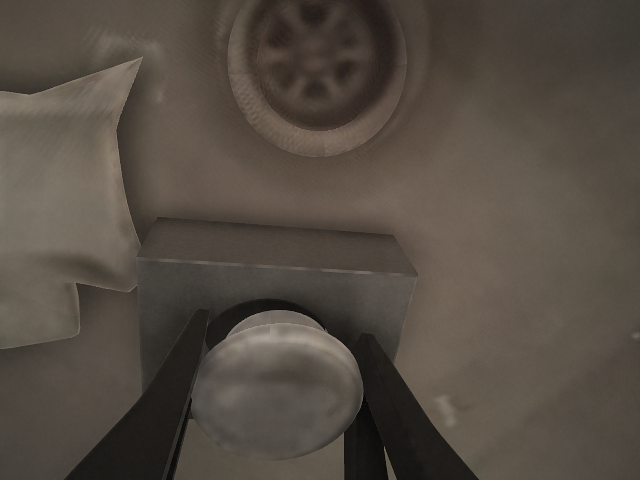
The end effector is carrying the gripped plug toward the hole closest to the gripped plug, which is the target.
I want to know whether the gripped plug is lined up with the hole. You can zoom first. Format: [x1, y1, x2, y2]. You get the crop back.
[130, 170, 440, 480]
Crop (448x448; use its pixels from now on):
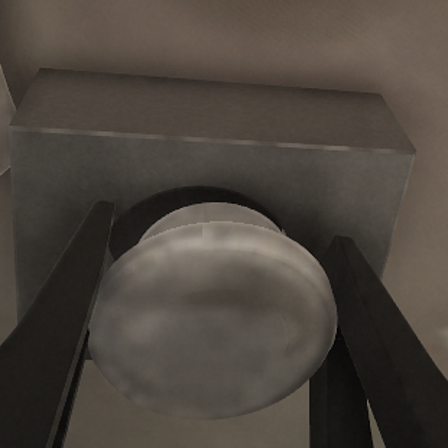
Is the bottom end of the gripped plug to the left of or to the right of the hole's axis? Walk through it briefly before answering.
Leading end at [212, 266], hole at [196, 265]
Gap along the axis ≈ 4.1 mm
Pushed straight in, it lands at [211, 252]
Its miss has a component of 16.1 px to the right
Scale that way ≈ 5.12 px/mm
Offset = 16.1 / 5.12 = 3.1 mm
=> right
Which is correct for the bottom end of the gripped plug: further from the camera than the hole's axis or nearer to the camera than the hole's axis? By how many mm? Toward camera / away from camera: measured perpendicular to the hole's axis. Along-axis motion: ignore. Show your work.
Leading end at [212, 266], hole at [196, 265]
Gap along the axis ≈ 4.1 mm
Pushed straight in, it lands at [211, 252]
Its miss has a component of 11.4 px nearer to the camera
Scale that way ≈ 4.01 px/mm
Offset = 11.4 / 4.01 = 2.8 mm
=> nearer, 2.8 mm
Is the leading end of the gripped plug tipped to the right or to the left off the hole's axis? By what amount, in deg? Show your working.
Leading end at [212, 266]
10 mm back along its center line: [214, 305]
If it were straight, that would be at [214, 304]
The difference has a component of 0.5 px to the left
At about 5.7 px/mm, that's 0.5 / 5.7 = 0.1 mm
Its rear end leans asin(0.1 / 10) = 1° that way, so its leading end points to the right
=> right, 1 degree
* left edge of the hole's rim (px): [99, 271]
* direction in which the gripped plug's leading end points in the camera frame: [-0.11, -0.45, 0.88]
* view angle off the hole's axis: 40 degrees
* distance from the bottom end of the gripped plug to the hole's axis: 4.2 mm
